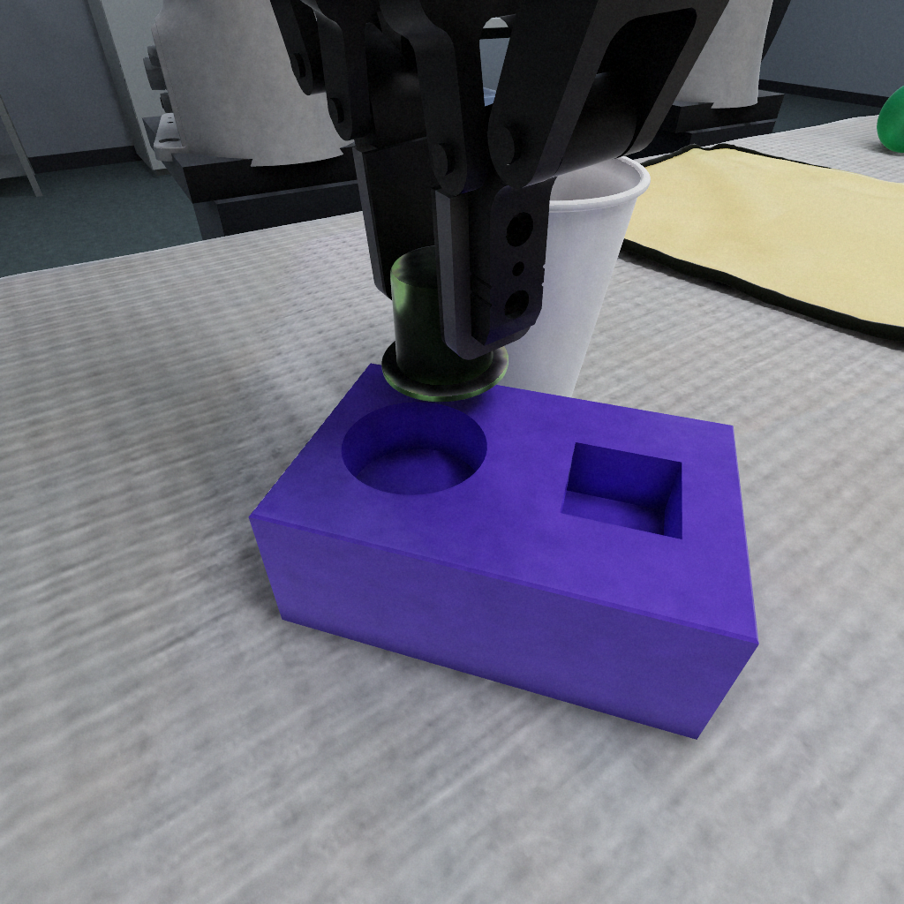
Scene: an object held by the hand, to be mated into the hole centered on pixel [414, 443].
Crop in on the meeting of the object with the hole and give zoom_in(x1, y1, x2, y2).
zoom_in(340, 250, 630, 540)
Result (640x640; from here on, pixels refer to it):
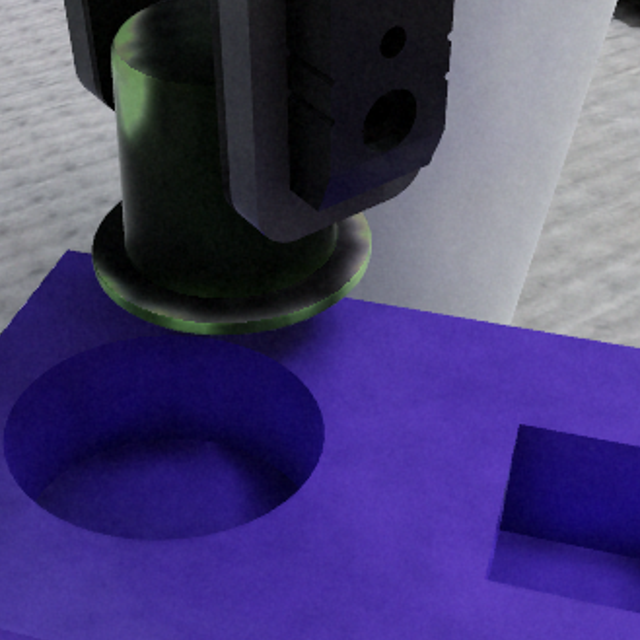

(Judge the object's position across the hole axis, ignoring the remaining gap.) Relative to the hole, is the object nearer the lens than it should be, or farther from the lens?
Farther

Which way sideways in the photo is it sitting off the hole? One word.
right

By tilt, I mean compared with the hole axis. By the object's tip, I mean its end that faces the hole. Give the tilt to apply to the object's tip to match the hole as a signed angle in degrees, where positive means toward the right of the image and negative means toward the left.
-3°

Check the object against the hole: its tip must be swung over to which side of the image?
Left

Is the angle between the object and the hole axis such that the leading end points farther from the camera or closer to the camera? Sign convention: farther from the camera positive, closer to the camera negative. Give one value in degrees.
3

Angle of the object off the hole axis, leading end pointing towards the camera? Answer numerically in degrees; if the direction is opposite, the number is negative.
-3
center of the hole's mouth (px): (164, 427)
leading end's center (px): (231, 250)
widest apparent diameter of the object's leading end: 277 px
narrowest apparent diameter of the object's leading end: 160 px
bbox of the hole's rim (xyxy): [4, 335, 324, 540]
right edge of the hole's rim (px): (324, 424)
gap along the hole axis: 10 mm
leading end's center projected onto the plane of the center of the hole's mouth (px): (232, 319)
